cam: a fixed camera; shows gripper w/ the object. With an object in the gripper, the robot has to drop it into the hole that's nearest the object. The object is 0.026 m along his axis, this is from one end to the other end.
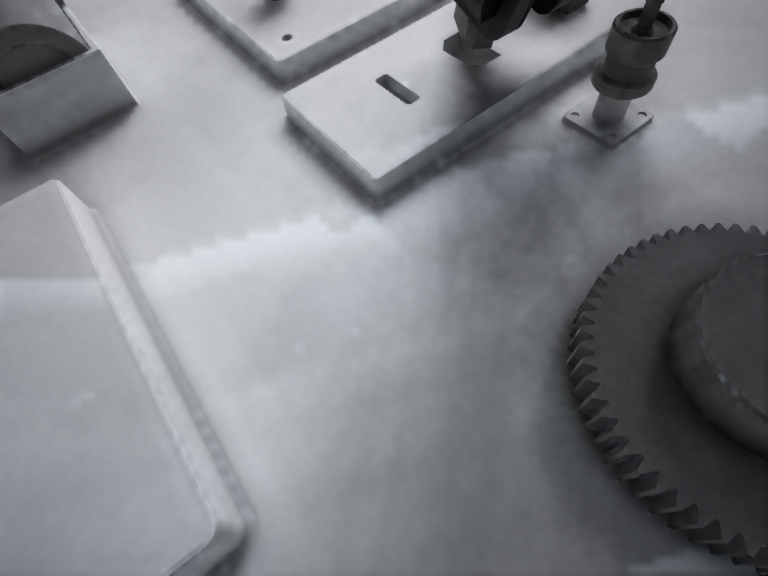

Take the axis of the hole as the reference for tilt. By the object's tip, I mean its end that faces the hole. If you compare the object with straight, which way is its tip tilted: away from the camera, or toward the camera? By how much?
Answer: Away from the camera, 7 degrees
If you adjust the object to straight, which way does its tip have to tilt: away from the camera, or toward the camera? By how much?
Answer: Toward the camera, 7 degrees
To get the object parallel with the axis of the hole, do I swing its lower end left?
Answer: No
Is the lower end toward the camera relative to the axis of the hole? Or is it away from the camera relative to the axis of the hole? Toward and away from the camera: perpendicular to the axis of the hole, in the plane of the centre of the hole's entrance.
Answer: Away
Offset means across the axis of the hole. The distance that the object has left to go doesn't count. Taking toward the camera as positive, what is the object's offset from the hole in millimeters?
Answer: -2 mm
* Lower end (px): [471, 29]
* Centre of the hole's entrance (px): [467, 49]
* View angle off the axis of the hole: 59°
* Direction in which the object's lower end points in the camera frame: [-0.06, 0.38, 0.92]
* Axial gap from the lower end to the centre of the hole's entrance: 5 mm
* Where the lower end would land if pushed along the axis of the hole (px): [470, 45]
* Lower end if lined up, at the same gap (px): [468, 33]
